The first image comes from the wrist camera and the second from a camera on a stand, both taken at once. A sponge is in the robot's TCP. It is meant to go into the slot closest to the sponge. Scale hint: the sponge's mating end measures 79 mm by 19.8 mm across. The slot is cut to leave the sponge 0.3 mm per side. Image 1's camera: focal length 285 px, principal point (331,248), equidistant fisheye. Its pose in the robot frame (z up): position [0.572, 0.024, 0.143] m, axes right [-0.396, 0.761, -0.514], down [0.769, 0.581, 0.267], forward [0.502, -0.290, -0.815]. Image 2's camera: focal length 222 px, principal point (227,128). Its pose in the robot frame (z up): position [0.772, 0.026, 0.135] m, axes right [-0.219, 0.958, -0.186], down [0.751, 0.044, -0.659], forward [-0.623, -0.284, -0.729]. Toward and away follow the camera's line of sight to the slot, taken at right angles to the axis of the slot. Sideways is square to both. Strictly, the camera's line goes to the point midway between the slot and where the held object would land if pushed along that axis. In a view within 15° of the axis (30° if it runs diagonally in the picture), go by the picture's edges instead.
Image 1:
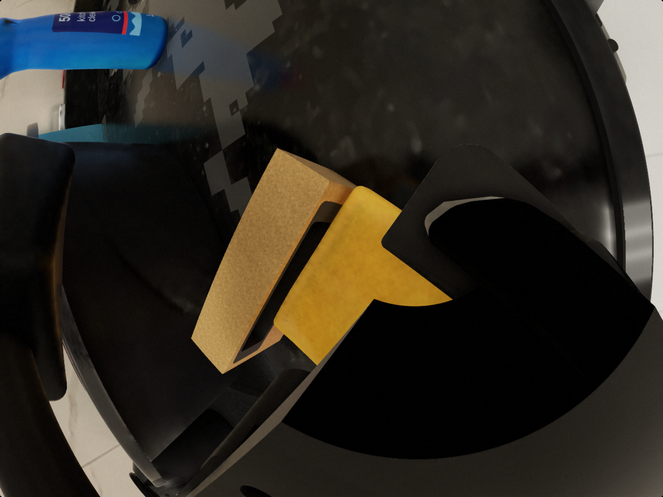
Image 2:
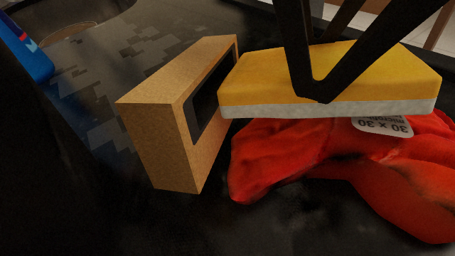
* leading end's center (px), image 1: (318,257)
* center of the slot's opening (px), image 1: (283,292)
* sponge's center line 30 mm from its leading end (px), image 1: (367,298)
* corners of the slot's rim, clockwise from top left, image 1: (313,221), (334,222), (263,340), (239,352)
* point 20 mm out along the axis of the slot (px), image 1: (314,319)
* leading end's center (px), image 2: (233,81)
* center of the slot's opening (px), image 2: (218,83)
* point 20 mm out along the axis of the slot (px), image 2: (250,82)
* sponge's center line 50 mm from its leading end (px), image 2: (306,75)
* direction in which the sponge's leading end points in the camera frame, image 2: [-0.95, 0.01, 0.32]
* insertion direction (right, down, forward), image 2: [-0.96, -0.04, 0.28]
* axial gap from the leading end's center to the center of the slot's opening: 3.1 mm
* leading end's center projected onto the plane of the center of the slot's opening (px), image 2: (229,81)
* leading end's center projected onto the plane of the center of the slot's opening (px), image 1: (313,253)

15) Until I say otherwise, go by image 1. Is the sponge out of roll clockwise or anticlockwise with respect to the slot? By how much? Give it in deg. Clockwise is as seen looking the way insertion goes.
clockwise, 1.3 degrees

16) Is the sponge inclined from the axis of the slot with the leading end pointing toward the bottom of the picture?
no

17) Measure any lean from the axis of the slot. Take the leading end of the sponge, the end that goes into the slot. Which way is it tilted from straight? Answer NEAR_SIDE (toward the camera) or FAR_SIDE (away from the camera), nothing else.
FAR_SIDE

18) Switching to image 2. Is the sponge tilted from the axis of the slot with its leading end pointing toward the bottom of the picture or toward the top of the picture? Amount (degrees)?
down, 3.5 degrees
